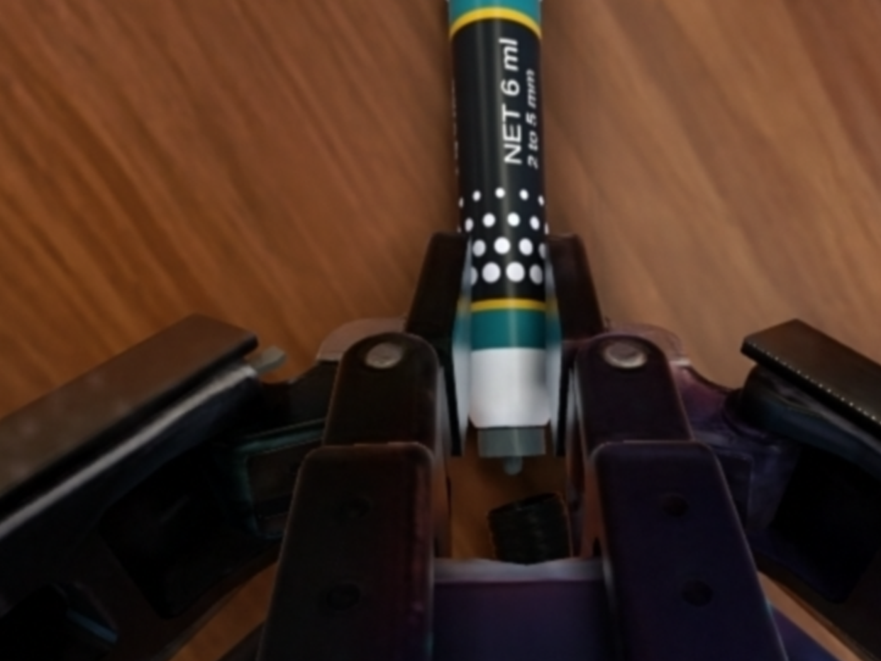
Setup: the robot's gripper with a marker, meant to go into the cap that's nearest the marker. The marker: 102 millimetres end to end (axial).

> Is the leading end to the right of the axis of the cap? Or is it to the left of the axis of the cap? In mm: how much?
Left, 0.2 mm

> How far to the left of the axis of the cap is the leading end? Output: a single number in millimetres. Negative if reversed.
0.2

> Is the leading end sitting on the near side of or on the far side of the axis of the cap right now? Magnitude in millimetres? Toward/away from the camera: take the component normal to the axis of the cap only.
Hard to tell from this view: somewhere between 8.0 mm to the near side and 4.0 mm to the far side. A closer look or another angle would help.

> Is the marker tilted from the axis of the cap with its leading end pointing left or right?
Left

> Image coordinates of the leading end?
(512, 474)

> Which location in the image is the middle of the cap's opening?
(522, 503)

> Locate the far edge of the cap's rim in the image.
(521, 499)

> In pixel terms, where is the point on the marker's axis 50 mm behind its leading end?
(502, 208)

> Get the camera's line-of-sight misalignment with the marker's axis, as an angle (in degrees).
87 degrees

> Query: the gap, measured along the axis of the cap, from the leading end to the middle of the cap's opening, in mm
6.0 mm

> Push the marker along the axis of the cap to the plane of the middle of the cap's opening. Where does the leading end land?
(521, 504)

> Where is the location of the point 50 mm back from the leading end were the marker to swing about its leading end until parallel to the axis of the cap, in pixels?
(437, 215)
